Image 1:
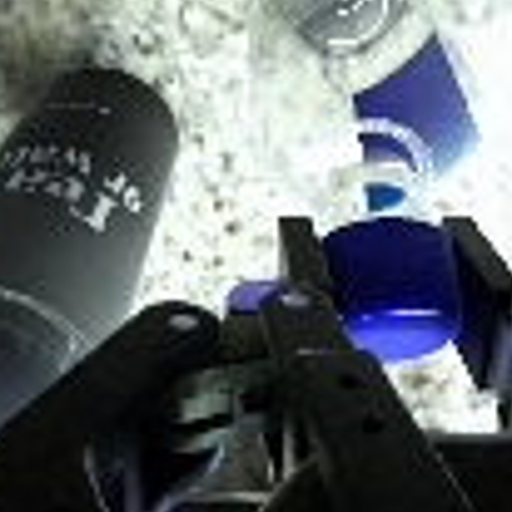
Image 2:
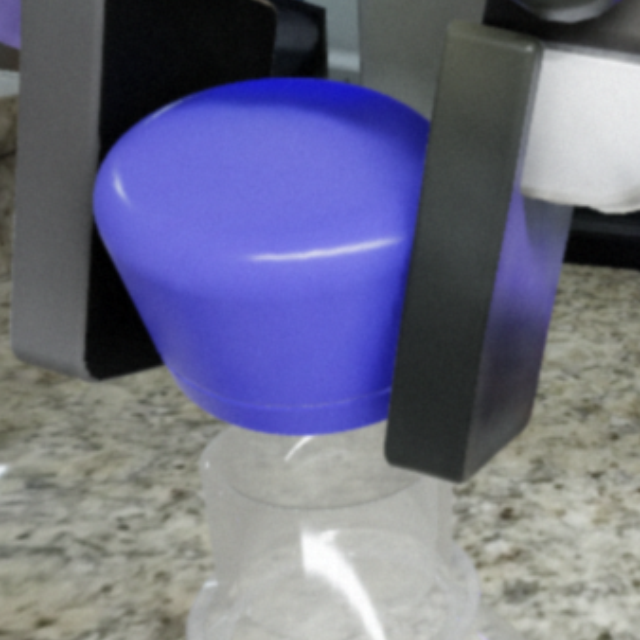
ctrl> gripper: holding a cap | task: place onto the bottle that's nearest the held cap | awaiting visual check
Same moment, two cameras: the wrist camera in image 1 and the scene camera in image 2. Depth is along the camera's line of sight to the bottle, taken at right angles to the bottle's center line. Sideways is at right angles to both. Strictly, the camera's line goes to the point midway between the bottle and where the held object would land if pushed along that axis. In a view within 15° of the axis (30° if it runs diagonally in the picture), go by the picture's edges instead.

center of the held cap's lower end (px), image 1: (378, 254)
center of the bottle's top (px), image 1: (374, 223)
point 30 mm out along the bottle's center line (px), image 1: (386, 307)
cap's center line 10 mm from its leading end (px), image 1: (384, 296)
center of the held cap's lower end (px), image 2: (331, 320)
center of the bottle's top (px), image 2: (333, 449)
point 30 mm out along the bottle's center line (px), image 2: (315, 170)
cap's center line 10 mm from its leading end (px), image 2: (308, 244)
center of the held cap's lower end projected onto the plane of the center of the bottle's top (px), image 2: (338, 441)
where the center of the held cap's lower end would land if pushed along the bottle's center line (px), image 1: (373, 217)

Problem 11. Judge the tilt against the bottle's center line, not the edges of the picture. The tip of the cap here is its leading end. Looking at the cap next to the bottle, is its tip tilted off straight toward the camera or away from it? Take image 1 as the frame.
Its tip is tilted off toward the camera.

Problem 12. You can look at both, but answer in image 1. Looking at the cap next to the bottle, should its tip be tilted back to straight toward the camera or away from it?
Its tip should be tilted back away from the camera.

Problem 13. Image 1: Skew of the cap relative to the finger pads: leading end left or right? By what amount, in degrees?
0 deg

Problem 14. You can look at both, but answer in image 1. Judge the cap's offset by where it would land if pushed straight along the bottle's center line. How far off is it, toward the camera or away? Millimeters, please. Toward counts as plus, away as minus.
+1.7 mm

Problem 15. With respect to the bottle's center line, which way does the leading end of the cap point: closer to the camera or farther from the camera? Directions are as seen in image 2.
farther

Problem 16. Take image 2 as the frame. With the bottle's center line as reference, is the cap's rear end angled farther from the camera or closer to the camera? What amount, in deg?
22 deg closer
